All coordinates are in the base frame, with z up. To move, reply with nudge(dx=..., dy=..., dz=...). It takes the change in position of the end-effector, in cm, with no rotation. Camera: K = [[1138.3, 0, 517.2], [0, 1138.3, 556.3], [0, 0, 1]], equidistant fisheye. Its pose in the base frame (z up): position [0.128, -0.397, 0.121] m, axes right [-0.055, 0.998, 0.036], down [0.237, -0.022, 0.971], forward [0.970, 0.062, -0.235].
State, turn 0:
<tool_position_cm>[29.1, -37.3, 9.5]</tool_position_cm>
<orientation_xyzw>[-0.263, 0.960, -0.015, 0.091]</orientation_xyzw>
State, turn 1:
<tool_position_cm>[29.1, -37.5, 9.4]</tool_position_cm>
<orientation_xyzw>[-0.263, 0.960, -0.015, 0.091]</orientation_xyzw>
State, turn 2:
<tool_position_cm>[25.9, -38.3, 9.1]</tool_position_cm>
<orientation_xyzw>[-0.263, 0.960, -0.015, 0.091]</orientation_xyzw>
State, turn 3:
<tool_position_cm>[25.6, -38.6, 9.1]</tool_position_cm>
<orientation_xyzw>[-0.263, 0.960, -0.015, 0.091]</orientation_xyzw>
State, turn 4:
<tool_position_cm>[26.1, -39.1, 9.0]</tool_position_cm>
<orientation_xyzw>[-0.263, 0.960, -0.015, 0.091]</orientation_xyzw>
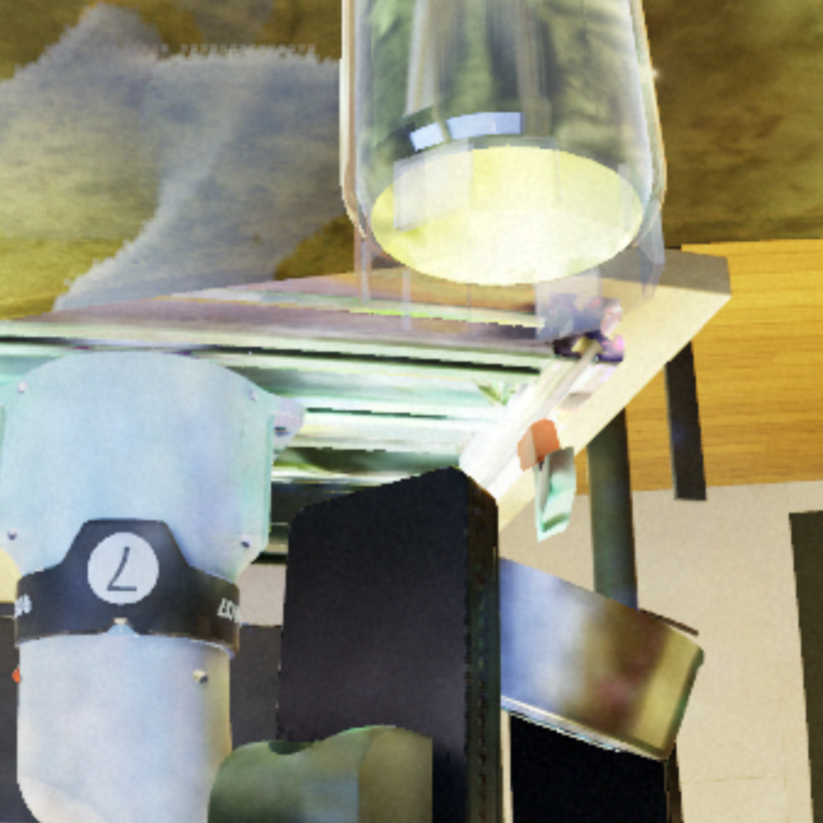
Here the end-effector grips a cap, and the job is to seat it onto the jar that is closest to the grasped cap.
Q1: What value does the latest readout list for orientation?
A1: [-0.263, 0.960, -0.015, 0.091]
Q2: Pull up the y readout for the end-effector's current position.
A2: -39.1
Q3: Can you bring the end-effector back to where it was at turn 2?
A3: nudge(dx=-0.2, dy=0.8, dz=0.1)
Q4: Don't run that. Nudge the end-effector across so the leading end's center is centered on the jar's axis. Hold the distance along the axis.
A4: nudge(dx=-0.2, dy=0.0, dz=0.0)
